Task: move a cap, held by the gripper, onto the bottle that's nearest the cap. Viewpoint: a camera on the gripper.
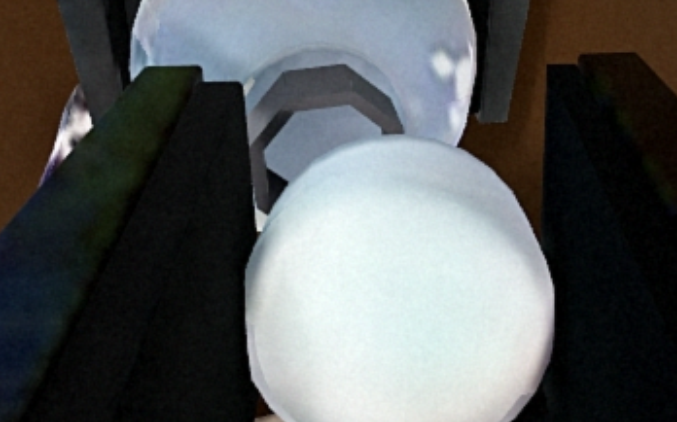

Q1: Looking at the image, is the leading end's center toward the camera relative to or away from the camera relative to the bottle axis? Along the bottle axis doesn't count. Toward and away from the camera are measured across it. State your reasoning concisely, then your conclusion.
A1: Leading end at (397, 270), bottle at (330, 169)
Gap along the axis ≈ 26.5 mm
Pushed straight on, it lands at (357, 144)
Its miss has a component of 16.8 px toward the camera
Scale that way ≈ 8.96 px/mm
Offset = 16.8 / 8.96 = 1.9 mm
Answer: toward

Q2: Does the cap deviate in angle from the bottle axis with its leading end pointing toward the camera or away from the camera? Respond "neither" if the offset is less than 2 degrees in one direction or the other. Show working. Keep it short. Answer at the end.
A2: If it were straight, the cap would be seen about 30° from end-on
It's seen about 18° from end-on
Its rear end leans 30 - 18 = 12° toward the camera, so its leading end points away from the camera
Answer: away

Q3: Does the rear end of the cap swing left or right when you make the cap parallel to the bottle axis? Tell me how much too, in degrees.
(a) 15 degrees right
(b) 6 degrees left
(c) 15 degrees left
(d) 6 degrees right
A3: d

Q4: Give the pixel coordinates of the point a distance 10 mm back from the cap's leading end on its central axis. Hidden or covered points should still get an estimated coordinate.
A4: (396, 316)

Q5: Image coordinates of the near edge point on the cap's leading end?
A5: (364, 137)

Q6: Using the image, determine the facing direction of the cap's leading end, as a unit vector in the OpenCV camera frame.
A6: [0.01, -0.23, 0.97]

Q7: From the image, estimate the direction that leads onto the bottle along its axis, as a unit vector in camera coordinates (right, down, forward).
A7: [-0.14, -0.40, 0.90]

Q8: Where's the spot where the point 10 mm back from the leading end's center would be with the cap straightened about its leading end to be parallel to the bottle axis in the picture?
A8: (418, 339)
